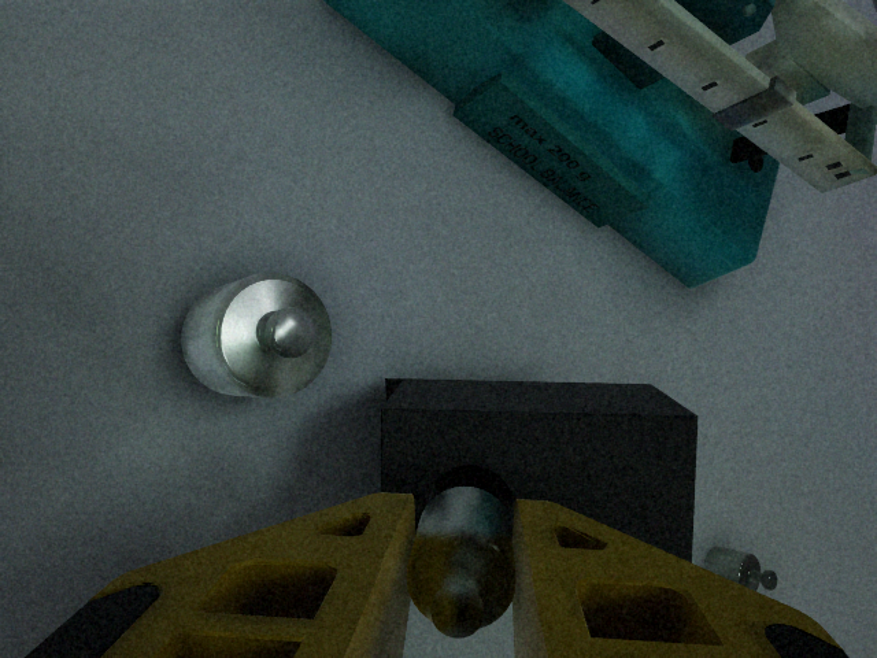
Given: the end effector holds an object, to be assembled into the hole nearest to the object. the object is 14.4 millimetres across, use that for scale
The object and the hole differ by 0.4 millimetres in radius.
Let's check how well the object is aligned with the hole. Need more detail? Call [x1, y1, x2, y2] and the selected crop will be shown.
[310, 360, 600, 650]
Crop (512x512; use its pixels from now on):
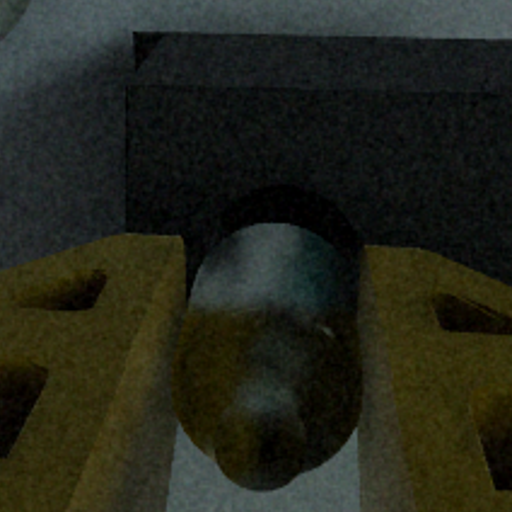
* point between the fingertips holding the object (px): (271, 294)
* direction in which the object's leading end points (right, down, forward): [0.09, -0.16, 0.98]
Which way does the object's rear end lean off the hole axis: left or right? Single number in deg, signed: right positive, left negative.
-1
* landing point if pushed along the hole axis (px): (282, 233)
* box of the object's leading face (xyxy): [193, 219, 360, 377]
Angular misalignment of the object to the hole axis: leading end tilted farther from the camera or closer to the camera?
closer
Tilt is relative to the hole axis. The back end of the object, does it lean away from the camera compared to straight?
Yes
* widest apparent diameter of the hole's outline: 151 px
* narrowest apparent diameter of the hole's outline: 145 px
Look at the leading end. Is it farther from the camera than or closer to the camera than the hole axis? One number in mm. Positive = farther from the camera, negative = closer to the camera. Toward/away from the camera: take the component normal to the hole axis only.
-2.6
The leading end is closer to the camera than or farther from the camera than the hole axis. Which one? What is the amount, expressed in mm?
2.6 mm closer
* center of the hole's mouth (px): (283, 258)
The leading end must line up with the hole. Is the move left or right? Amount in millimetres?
0.4 mm right
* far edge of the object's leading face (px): (270, 377)
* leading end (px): (276, 299)
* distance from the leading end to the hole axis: 2.6 mm
